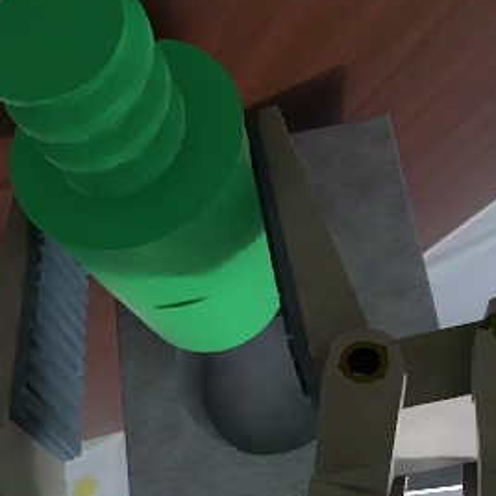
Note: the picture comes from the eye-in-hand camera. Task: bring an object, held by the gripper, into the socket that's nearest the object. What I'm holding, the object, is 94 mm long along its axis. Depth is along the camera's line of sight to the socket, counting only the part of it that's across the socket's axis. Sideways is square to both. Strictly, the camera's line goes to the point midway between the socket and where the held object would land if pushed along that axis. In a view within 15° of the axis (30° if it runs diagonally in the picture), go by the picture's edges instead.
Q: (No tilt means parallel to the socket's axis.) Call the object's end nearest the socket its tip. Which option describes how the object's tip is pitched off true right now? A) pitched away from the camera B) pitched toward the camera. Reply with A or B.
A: B

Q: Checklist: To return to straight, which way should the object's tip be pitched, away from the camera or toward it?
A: The tip should be pitched 3° away from the camera.

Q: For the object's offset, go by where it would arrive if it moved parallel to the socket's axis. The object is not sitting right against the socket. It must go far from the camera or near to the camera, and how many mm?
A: Near to the camera, by 27.2 mm.

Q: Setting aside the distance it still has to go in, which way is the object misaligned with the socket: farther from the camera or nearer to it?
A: Farther
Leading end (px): (210, 276)
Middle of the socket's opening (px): (263, 361)
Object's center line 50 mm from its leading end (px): (153, 186)
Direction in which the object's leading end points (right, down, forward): [0.21, 0.32, 0.92]
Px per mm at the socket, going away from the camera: 3.8
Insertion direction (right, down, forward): [0.17, 0.28, 0.95]
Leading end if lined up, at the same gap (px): (262, 360)
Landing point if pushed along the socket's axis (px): (211, 279)
